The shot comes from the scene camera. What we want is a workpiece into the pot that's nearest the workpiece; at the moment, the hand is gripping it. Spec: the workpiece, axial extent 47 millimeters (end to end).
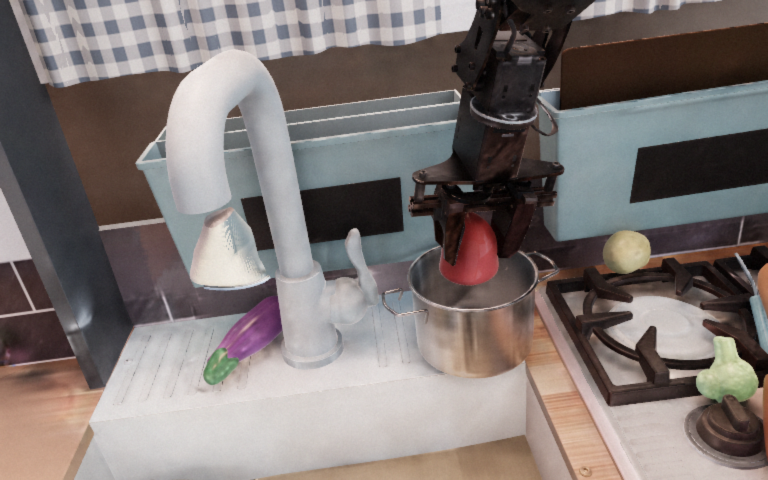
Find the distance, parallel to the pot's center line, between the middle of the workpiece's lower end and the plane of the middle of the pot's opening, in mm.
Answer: 3 mm
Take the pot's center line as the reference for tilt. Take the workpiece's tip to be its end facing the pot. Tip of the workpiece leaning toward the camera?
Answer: Yes
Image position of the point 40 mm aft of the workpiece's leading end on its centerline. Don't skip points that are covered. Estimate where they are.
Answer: (469,221)
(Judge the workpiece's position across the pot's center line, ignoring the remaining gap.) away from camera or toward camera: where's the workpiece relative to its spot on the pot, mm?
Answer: toward camera, 4 mm
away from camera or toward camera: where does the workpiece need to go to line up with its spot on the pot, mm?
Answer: away from camera, 4 mm
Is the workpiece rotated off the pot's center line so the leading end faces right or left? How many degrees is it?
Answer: Left, 1°
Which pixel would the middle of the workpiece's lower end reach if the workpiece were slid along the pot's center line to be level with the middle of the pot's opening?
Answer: (470,275)
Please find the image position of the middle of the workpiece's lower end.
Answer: (470,272)
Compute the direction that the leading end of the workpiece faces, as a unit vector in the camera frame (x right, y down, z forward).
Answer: [0.08, 0.90, 0.43]
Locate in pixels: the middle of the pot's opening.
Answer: (471,272)
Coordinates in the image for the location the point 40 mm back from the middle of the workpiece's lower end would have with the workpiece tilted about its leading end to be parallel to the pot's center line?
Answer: (467,222)
